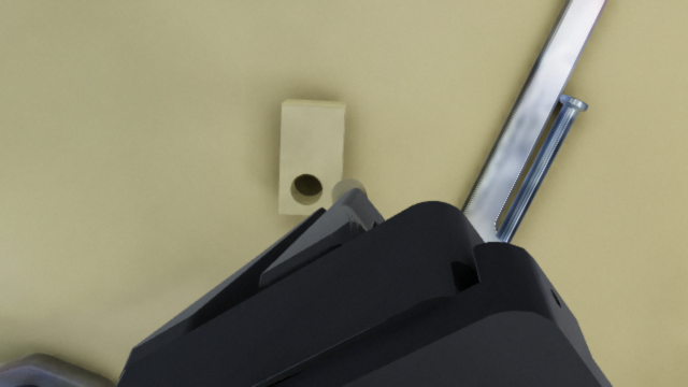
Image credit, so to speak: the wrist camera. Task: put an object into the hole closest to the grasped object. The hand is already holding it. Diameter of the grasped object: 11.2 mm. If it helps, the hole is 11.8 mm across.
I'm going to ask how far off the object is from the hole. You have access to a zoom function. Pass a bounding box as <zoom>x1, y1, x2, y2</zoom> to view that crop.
<zoom>250, 80, 450, 280</zoom>
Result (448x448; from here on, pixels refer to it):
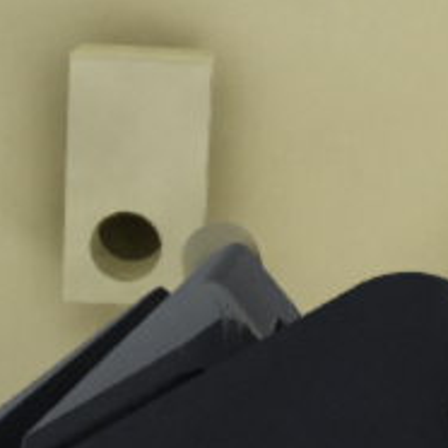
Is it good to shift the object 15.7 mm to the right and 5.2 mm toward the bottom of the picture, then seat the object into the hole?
No. That move goes the wrong way. Tilt the object's tail end 5° to the left and 13° toward the top of the picture, pivoting on its leading end. Move the object 15.7 mm to the left and 5.2 mm toward the bottom of the picture. Then slide it straight in.
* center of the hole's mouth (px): (125, 246)
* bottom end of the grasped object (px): (220, 256)
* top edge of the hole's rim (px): (125, 211)
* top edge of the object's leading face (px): (220, 220)
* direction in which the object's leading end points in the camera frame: [-0.08, -0.44, 0.89]
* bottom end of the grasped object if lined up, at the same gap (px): (110, 290)
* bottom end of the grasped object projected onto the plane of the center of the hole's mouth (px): (221, 216)
